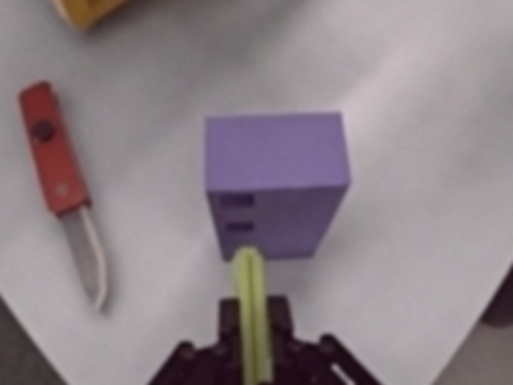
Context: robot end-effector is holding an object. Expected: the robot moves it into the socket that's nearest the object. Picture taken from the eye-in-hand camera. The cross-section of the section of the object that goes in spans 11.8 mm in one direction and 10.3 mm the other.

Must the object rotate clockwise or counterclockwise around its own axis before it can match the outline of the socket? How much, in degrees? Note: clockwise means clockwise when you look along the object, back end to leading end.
Hard to tell from this view: somewhere between 7° clockwise and 24° counterclockwise. A closer look or another angle would help.
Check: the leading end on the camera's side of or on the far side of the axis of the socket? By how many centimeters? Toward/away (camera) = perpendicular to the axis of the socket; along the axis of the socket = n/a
Can't tell exactly from this view: somewhere between 0.70 cm to the camera's side and 0.50 cm to the far side. A closer look or another angle would help.
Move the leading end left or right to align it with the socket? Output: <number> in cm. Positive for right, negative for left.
-0.26
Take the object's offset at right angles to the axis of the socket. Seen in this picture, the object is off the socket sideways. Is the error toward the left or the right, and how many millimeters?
Toward the right, 2.6 mm
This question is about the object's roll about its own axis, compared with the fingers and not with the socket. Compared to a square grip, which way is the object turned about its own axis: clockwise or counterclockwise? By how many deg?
Hard to tell from this view: somewhere between 29° clockwise and 2° counterclockwise. I'd look again from closer, or from another side.
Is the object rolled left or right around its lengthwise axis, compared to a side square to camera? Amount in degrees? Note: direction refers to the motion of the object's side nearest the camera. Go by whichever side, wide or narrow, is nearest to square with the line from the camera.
Unclear from this view: somewhere between 1° right and 31° right. A closer look or another angle would help.
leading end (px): (246, 250)
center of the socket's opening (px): (238, 227)
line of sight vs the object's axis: 77°
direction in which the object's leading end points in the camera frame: [-0.04, -0.88, 0.48]
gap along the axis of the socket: 1.00 cm
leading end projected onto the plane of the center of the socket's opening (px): (245, 226)
